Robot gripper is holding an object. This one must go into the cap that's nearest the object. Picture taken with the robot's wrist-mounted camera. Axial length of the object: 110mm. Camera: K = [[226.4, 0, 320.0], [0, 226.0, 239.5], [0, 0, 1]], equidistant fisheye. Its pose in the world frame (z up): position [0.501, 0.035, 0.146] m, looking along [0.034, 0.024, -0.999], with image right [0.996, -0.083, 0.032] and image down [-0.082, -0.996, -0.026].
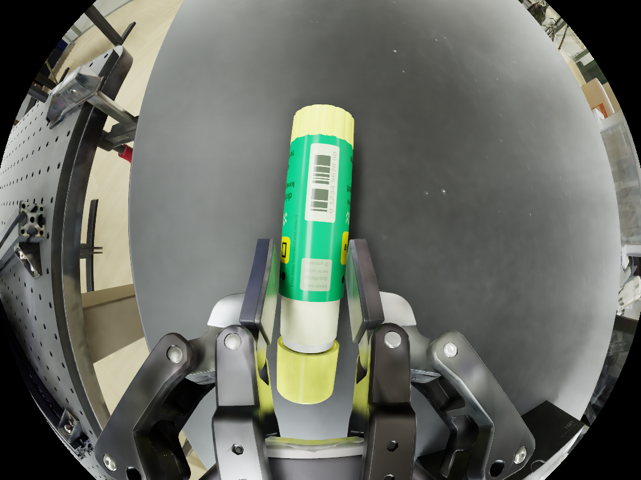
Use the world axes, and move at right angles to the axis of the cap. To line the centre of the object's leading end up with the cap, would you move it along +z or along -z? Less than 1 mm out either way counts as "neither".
-z

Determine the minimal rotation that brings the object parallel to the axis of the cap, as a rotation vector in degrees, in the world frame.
[-2, 0, -1]
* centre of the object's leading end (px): (307, 341)
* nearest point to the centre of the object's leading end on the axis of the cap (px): (308, 339)
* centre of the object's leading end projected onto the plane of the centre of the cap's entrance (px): (307, 344)

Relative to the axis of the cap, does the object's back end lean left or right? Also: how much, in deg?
left, 0.7°
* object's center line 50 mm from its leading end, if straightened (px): (316, 239)

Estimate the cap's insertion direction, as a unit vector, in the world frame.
[-0.17, -0.99, 0.01]

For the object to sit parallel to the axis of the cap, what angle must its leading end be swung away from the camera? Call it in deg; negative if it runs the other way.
-2.3

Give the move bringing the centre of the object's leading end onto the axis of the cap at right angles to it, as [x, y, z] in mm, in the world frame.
[0.3, -0.1, -2.5]
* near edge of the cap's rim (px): (307, 354)
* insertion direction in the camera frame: [-0.08, 1.00, -0.04]
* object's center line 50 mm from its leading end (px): (314, 239)

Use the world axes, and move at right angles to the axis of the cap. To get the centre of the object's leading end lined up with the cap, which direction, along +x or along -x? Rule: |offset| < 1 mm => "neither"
neither
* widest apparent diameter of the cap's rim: 55 px
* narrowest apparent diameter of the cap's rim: 21 px
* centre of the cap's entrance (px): (308, 342)
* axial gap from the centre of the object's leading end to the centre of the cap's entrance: 1.3 mm

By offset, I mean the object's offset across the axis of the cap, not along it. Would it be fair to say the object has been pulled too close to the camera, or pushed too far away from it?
pulled
